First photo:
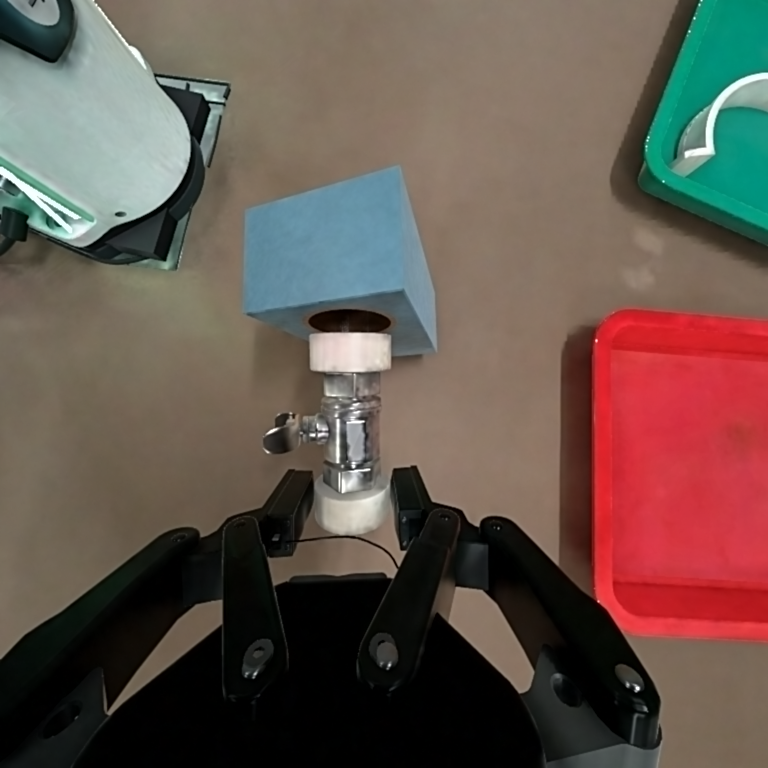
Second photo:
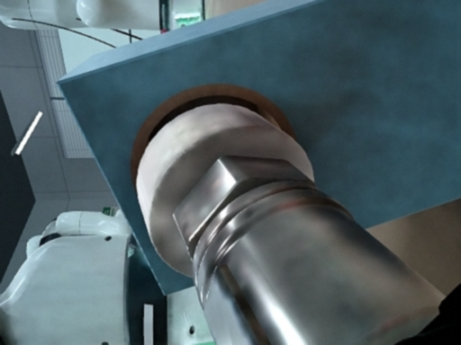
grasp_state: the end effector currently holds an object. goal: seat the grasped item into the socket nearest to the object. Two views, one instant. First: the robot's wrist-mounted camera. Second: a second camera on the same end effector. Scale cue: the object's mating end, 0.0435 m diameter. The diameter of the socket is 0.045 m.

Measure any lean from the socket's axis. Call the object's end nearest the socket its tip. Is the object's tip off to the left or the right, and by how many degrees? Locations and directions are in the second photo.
The left, 11°
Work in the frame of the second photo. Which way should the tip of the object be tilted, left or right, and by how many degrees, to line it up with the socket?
Right, 11 degrees
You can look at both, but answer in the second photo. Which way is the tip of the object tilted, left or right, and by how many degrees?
Left, 11 degrees
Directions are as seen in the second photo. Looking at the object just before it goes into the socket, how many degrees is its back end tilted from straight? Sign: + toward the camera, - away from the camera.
-5°
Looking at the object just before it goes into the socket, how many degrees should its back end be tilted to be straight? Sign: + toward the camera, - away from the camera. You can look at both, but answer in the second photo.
+5°
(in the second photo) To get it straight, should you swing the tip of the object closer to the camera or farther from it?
farther
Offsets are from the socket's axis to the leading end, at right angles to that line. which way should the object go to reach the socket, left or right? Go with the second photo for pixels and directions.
right
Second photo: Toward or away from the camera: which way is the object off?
Toward the camera
